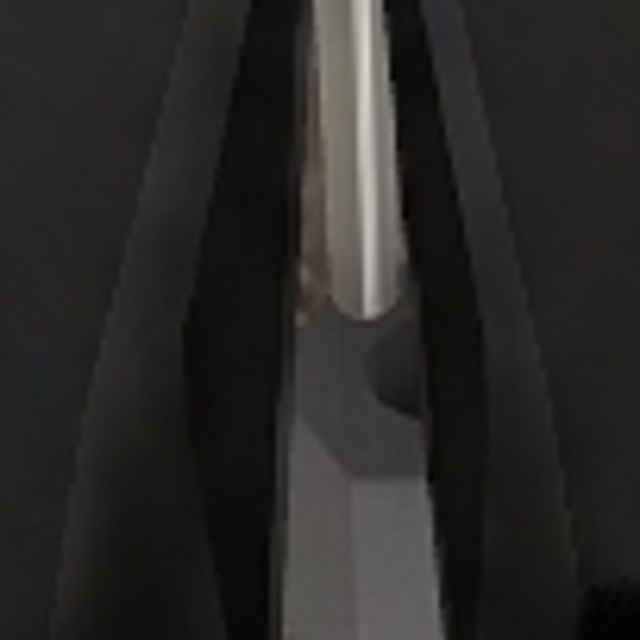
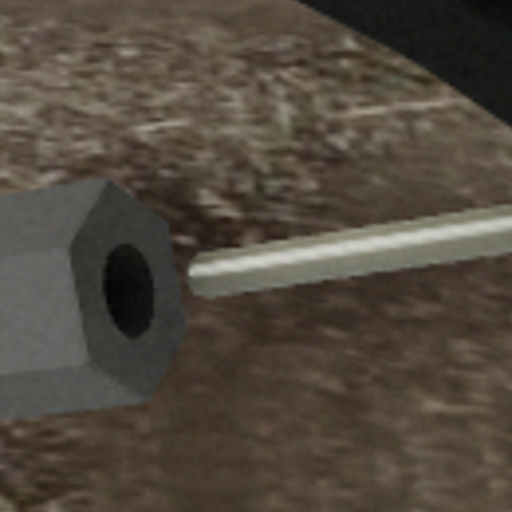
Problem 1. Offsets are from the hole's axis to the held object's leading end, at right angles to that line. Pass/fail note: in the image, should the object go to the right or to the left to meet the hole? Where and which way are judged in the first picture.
To the right
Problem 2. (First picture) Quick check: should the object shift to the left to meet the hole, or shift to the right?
It should shift to the right.
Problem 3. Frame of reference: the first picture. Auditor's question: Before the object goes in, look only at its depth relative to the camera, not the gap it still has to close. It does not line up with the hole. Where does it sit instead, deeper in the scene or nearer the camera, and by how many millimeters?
Deeper in the scene, 2.6 mm
